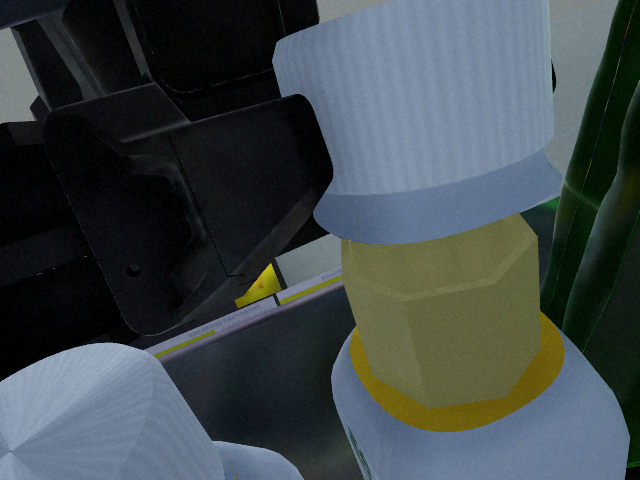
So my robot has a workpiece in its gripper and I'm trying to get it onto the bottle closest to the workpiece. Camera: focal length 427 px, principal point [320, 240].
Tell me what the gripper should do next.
Tilt the workpiece's rear end 8° towards the camera, pivoting on its lower end. Move the workpiece 1 mm left and 3 mm towards the camera. Then push it straight on.

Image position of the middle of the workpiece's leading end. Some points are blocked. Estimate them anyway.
[425, 190]

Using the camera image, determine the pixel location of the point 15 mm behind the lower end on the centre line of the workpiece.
[409, 95]

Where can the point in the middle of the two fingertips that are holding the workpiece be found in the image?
[453, 97]

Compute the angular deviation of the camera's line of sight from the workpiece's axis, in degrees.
72

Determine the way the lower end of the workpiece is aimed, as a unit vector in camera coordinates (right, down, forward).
[0.24, 0.90, 0.37]

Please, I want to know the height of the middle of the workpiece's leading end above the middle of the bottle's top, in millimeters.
7

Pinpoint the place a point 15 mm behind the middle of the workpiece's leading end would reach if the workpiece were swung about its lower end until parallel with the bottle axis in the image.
[409, 98]
